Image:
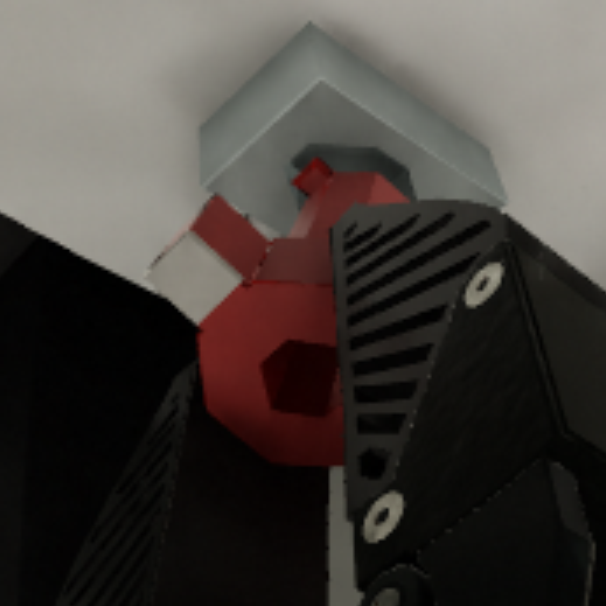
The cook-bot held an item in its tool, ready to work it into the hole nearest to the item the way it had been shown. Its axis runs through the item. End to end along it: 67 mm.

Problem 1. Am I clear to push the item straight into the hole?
No. Tilt the item's back end 11° right and 25° away from the camera, pivoting on its leading end. Shift the item 3.5 mm away from the camera. Then slide it straight in.
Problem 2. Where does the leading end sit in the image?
[360, 215]
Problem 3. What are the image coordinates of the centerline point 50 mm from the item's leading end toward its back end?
[323, 326]
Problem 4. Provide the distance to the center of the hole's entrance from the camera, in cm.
22.2 cm
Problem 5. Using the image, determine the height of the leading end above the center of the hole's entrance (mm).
10.9 mm
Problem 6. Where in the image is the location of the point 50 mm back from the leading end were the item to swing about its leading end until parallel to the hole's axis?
[407, 418]
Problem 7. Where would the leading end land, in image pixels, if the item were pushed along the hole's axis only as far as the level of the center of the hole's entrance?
[352, 179]
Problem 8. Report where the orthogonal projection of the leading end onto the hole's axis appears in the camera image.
[361, 227]
